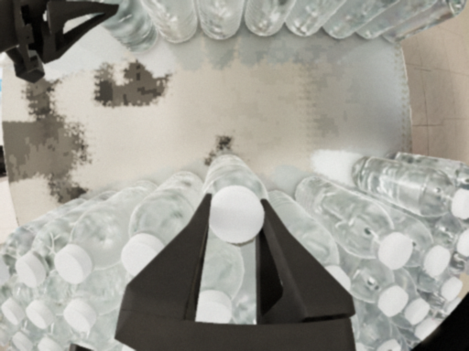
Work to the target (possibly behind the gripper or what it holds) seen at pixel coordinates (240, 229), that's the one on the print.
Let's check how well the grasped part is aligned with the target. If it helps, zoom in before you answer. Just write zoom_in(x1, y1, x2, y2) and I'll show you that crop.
zoom_in(130, 100, 290, 260)
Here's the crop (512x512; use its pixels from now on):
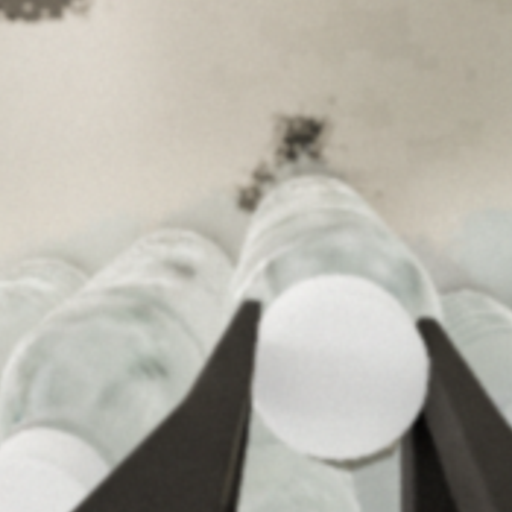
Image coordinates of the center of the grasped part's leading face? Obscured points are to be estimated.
[334, 355]
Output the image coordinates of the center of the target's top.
[351, 416]
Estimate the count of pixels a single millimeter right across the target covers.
5.4
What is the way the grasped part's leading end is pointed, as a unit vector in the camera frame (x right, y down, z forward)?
[-0.07, -0.13, 0.99]
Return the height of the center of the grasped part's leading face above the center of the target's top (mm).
5 mm
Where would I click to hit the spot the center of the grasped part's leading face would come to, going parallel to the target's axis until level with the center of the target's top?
[333, 347]
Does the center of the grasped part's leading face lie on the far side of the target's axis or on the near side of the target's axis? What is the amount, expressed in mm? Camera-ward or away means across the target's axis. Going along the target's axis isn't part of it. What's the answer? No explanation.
near side, 14 mm
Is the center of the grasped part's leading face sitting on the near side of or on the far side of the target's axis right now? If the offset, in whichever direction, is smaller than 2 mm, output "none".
near side
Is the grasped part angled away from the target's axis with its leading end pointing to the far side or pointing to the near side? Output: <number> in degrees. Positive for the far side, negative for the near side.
2
